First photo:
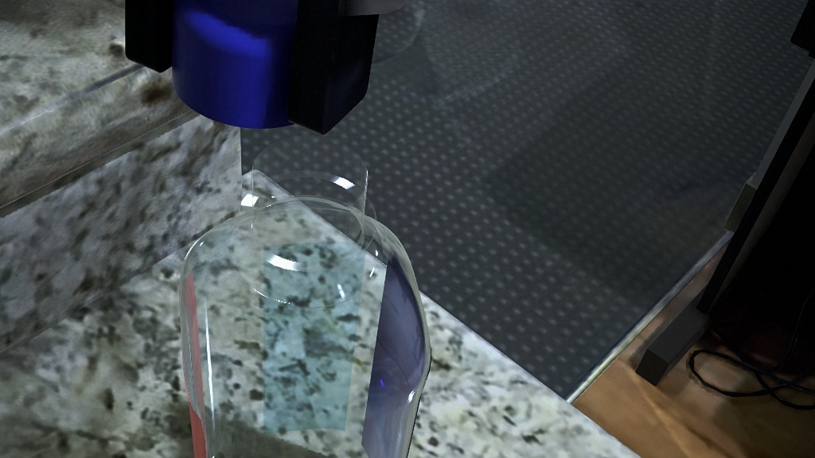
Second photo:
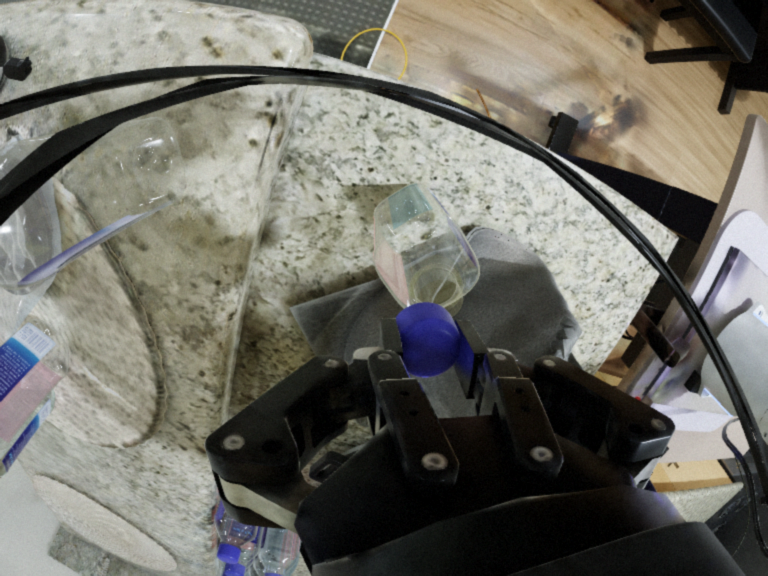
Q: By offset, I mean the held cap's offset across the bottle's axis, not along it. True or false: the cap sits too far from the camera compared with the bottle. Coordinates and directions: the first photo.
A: True
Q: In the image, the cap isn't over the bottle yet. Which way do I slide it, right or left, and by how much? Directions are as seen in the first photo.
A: Right, 12.4 mm
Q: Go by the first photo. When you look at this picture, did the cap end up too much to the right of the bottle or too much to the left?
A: left
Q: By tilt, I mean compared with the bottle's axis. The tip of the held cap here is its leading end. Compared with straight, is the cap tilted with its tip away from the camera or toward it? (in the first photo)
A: It's tilted with its tip toward the camera.
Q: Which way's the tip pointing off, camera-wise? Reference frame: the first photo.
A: Toward the camera.
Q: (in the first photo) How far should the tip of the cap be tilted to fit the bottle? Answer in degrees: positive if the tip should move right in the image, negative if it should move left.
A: +4°
